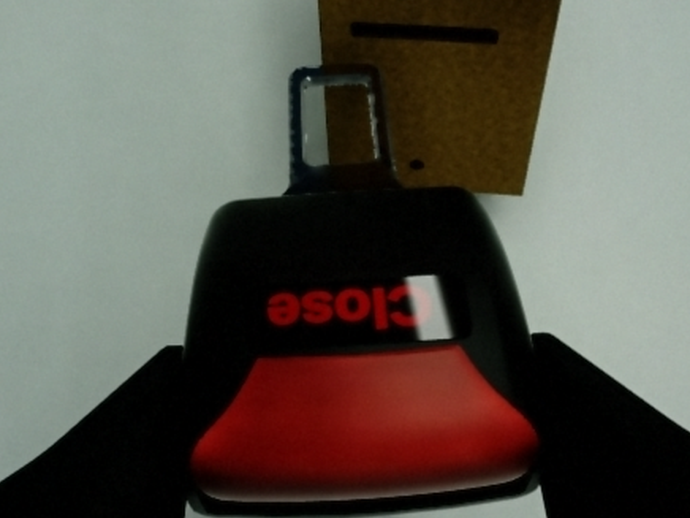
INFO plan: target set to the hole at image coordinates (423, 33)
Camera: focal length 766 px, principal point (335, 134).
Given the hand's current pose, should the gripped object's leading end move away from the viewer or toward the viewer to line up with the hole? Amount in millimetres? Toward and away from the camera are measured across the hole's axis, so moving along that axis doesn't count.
toward, 4.9 mm
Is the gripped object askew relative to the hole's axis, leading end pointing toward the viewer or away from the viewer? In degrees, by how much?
toward, 1°
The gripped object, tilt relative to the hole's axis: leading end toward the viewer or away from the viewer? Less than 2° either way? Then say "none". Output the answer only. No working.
none
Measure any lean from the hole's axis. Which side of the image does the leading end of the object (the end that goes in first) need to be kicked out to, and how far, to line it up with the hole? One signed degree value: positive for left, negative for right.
-11°
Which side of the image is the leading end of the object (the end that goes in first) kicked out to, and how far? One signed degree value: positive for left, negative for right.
11°
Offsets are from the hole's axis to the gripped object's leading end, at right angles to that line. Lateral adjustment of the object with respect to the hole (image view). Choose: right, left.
Right
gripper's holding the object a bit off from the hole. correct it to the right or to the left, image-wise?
to the right
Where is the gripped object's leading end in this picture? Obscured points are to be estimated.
(334, 67)
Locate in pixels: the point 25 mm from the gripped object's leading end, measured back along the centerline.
(341, 154)
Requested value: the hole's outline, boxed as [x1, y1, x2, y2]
[350, 22, 497, 43]
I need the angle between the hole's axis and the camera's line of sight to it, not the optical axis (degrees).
37°
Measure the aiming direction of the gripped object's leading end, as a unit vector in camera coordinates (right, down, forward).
[-0.05, -0.73, 0.68]
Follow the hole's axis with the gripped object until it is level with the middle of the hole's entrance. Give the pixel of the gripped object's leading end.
(340, 38)
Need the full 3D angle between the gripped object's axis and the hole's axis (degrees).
11°
